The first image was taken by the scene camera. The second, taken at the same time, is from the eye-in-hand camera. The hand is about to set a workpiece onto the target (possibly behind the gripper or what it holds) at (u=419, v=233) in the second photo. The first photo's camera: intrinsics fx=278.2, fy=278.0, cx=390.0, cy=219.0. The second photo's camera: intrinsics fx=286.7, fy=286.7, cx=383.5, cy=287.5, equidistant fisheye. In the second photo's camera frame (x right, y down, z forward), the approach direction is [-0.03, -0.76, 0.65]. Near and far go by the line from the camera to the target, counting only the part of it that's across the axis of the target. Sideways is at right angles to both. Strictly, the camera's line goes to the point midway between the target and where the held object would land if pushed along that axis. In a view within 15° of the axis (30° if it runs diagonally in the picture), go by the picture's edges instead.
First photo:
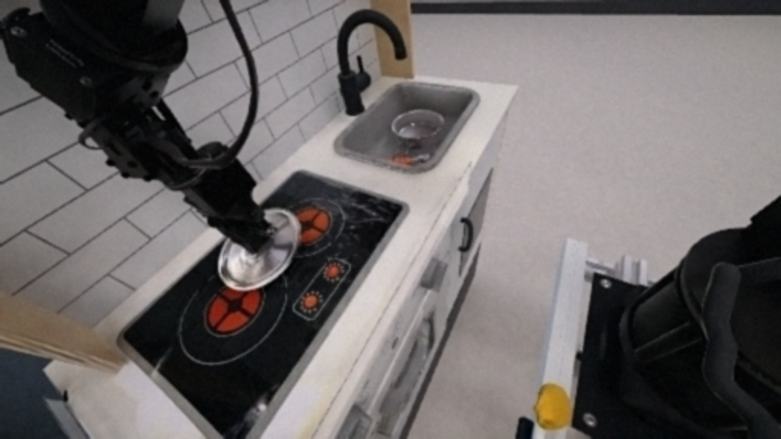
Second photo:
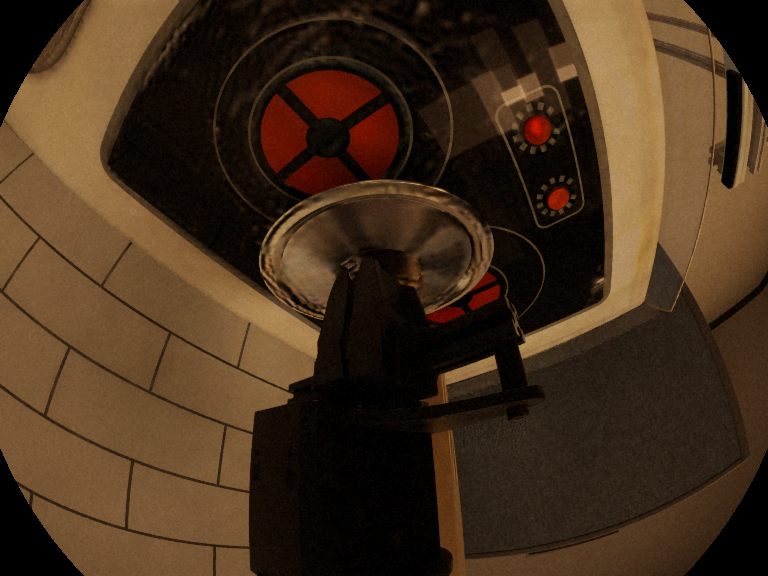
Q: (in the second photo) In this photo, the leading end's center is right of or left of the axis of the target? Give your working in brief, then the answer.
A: Leading end at x=378, y=270, target at x=419, y=233
Gap along the axis ≈ 14.9 mm
Pushed straight on, it lands at x=377, y=247
Its miss has a component of 43.1 px left
Scale that way ≈ 2.17 px/mm
Offset = 43.1 / 2.17 = 19.9 mm
=> Left

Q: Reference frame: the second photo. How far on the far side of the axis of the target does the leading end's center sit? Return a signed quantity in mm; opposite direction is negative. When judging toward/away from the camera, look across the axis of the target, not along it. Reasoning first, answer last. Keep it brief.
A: The second photo: leading end at x=378, y=270, target at x=419, y=233
The first photo: leading end at x=260, y=247, target at x=276, y=263
Let g be the gap along the axis, d the offset away from the second photo's camera, and s the offset to the right in the second photo
s ≈ -19.8 mm
In the second photo it looks 12.0 mm out along the axis: 0.63 g + 0.77 d + 0.09 s = 12.0
In the first photo it looks -1.3 mm across the axis (right is positive): -0.97 d - 0.22 s = -1.3
Solving: g = 14.7 mm, d = 5.8 mm
=> +5.8

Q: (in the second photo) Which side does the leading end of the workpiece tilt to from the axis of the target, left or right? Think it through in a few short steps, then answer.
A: Leading end at x=378, y=270
10 mm back along its center line: x=380, y=289
If it were straight, that would be at x=378, y=287
The difference has a component of 1.0 px right
At about 2.43 px/mm, that's 1.0 / 2.43 = 0.4 mm
Its tail end leans asin(0.4 / 10) = 2° that way, so its leading end points left
=> Left

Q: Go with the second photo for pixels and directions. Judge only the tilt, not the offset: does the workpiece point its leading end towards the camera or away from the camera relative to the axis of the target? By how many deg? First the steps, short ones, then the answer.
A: Leading end at x=378, y=270
10 mm back along its center line: x=380, y=289
If it were straight, that would be at x=378, y=287
The difference has a component of 2.7 px away from the camera
At about 1.6 px/mm, that's 2.7 / 1.6 = 1.7 mm
Its tail end leans asin(1.7 / 10) = 10° that way, so its leading end points towards the camera
=> 10° towards

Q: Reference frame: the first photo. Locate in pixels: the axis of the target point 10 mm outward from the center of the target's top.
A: x=272, y=259

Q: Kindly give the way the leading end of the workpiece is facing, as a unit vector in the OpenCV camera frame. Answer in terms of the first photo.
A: [0.25, 0.52, 0.81]

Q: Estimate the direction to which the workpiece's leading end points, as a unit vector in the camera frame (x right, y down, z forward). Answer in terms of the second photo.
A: [-0.09, -0.85, 0.52]

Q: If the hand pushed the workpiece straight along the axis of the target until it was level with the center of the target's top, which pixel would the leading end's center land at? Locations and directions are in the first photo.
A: x=267, y=254

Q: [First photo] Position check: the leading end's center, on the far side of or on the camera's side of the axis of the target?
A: Far side

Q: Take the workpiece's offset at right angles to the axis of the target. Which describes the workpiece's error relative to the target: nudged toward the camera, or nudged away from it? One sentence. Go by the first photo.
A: It's nudged away from the camera.
